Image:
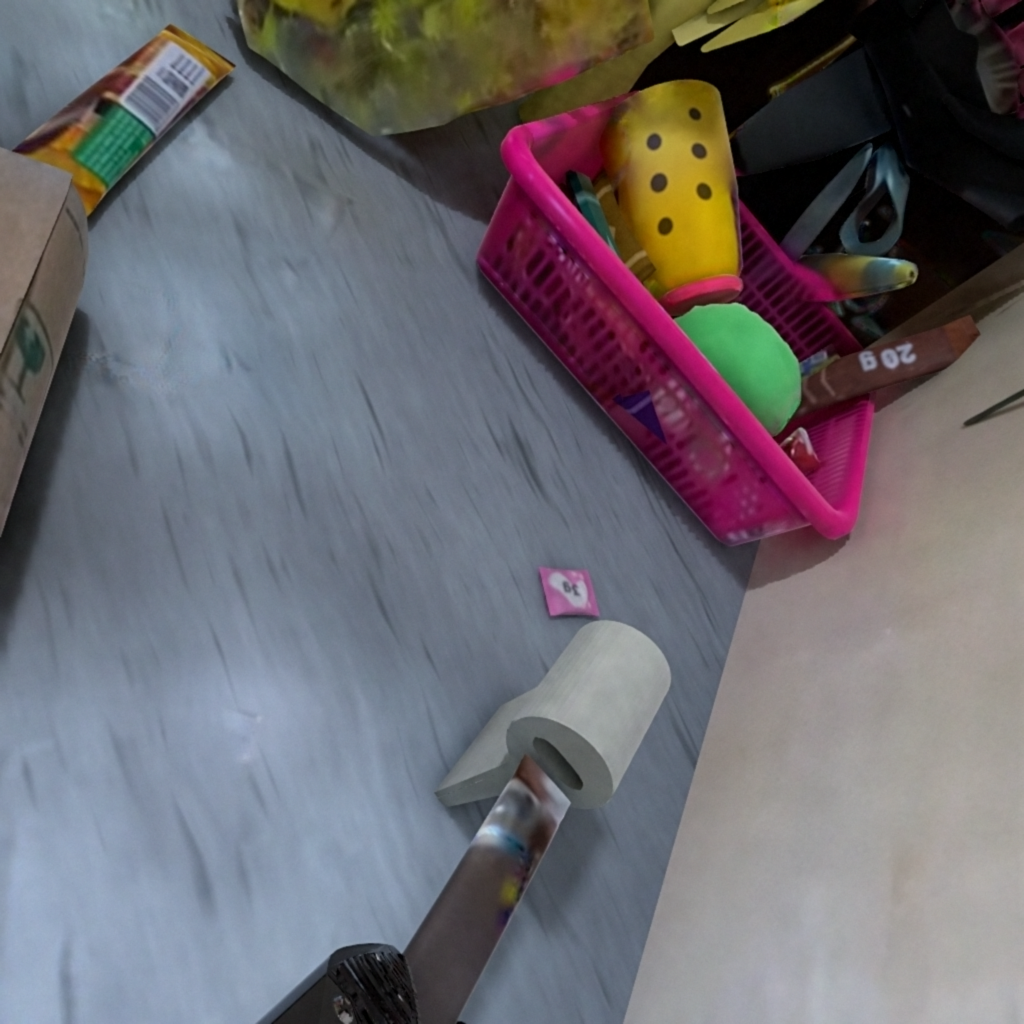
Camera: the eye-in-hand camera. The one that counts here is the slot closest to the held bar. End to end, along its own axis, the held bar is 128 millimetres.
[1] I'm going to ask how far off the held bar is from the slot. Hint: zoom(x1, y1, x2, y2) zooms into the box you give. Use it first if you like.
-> zoom(340, 614, 750, 1024)
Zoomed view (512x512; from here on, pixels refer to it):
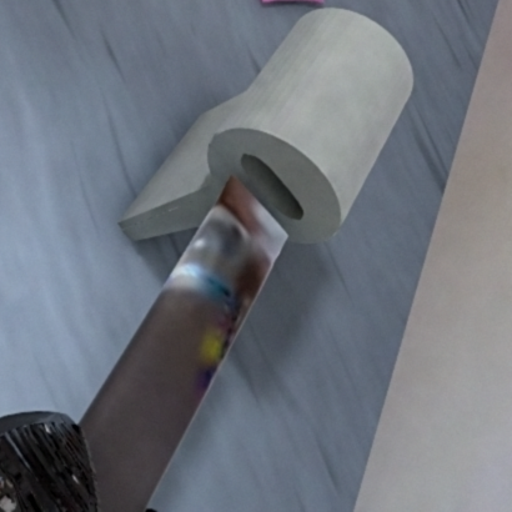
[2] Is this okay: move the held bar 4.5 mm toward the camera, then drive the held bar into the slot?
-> Not yet. Tilt the held bar's tail end 2° left, pivoting on its leading end. Then make that move, and slide it straight in.
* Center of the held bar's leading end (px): [260, 204]
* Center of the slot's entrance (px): [271, 186]
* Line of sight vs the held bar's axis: 57°
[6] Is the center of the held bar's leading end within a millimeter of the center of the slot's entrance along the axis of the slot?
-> No
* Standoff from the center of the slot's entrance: 3.2 mm
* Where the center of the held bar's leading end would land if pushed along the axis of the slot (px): [266, 195]
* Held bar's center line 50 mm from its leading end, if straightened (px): [153, 374]
